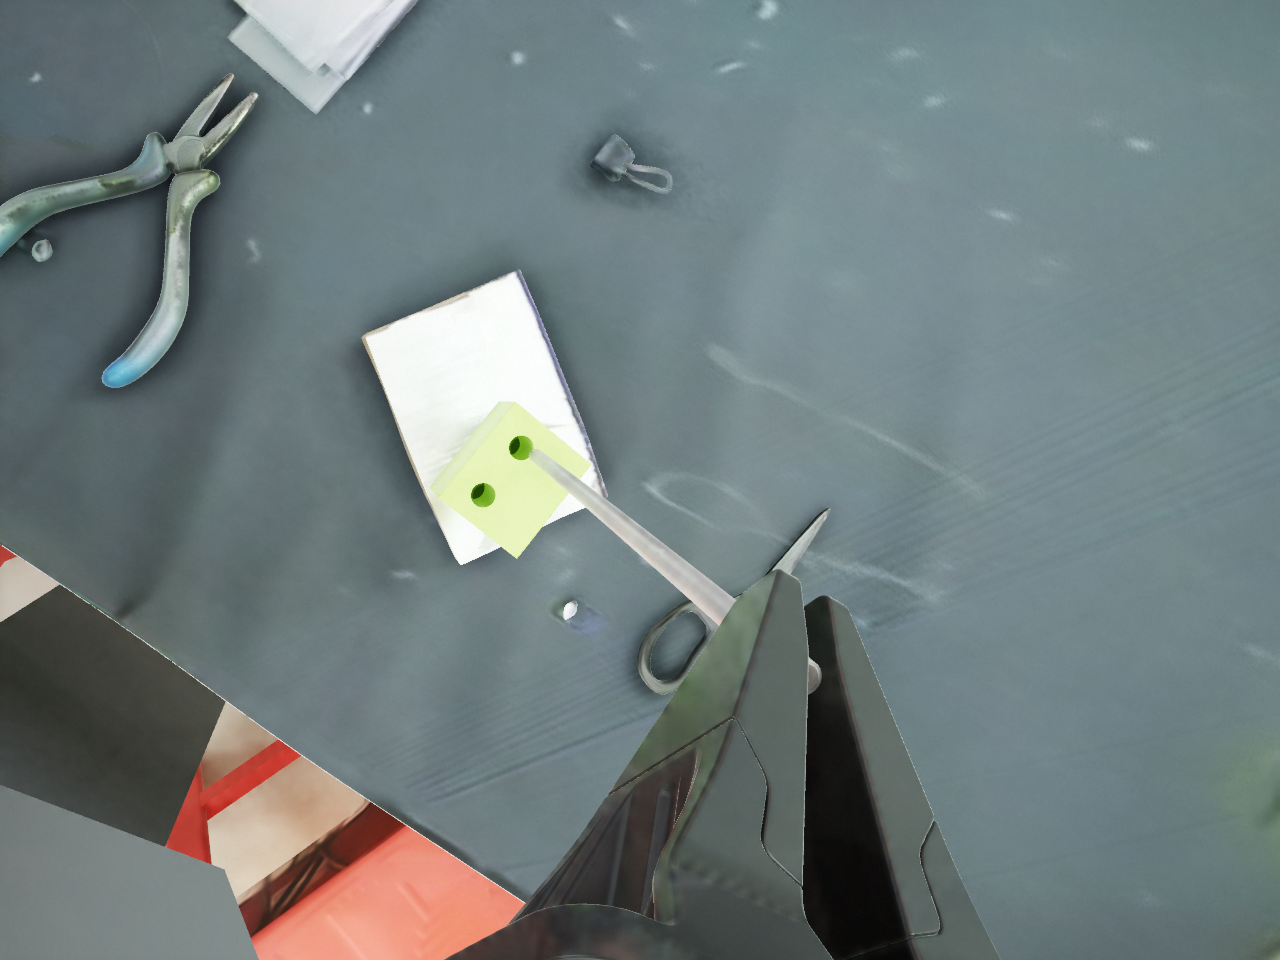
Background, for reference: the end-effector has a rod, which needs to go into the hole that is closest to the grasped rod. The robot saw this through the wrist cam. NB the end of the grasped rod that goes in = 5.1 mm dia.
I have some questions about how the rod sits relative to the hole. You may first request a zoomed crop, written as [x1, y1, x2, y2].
[490, 400, 590, 500]
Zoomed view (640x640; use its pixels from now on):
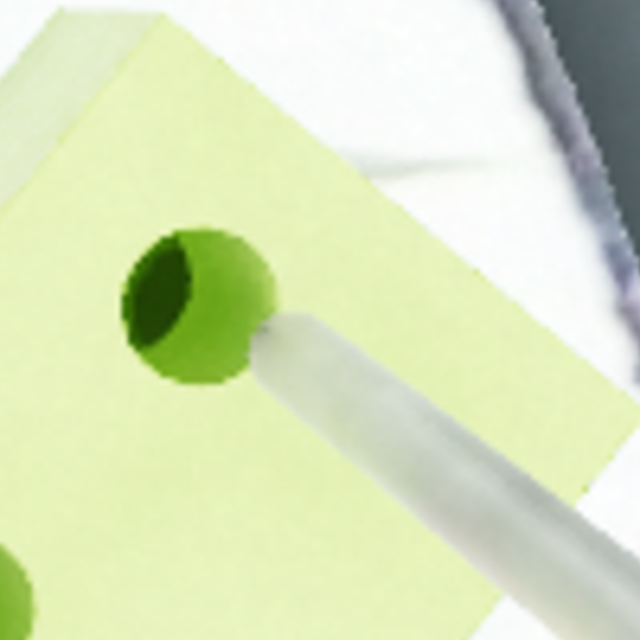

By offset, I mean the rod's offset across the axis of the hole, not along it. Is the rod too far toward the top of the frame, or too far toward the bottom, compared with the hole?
Too far toward the bottom

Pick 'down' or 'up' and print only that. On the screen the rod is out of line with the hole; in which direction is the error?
down

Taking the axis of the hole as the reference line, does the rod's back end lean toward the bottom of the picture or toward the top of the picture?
Down

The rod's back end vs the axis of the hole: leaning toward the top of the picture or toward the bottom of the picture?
Down

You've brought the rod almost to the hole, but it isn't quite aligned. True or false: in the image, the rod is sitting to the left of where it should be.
False
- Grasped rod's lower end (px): (292, 354)
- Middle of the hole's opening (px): (200, 306)
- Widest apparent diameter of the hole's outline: 161 px
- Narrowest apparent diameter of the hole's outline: 156 px
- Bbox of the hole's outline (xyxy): [120, 226, 280, 386]
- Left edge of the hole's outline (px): (120, 307)
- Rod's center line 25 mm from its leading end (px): (367, 416)
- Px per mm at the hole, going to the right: 17.3
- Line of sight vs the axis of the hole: 10°
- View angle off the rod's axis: 12°
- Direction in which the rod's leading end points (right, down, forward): [-0.26, -0.15, 0.95]
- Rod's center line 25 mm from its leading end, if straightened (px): (376, 381)
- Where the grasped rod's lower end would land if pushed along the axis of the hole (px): (257, 343)
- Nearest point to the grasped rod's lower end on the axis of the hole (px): (233, 316)
